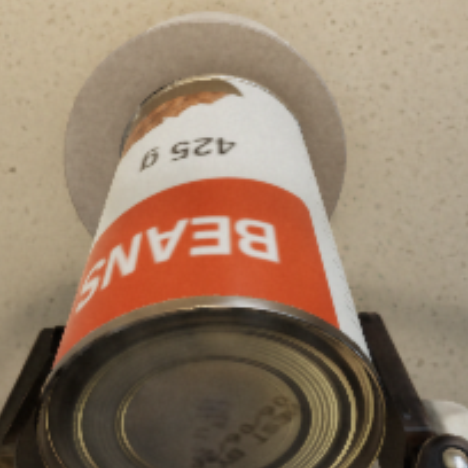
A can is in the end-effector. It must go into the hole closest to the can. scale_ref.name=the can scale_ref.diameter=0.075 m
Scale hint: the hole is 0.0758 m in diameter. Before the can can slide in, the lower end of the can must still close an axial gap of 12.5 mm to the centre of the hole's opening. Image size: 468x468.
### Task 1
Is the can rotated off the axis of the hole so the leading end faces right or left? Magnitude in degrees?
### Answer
2.2° left
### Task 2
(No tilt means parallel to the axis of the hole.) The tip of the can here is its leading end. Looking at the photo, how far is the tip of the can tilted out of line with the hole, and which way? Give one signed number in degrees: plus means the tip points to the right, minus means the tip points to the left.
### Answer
-2.2°
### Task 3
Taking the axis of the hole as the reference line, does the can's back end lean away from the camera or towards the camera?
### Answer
away
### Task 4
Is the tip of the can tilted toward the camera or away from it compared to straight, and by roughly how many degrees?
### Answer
Toward the camera, 13.0°
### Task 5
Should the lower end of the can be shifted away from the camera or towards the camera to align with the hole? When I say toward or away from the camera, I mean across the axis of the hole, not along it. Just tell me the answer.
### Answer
away
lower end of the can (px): (215, 157)
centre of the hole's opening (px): (206, 160)
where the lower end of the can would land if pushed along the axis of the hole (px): (216, 147)
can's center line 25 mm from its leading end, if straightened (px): (214, 179)
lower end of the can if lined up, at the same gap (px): (204, 170)
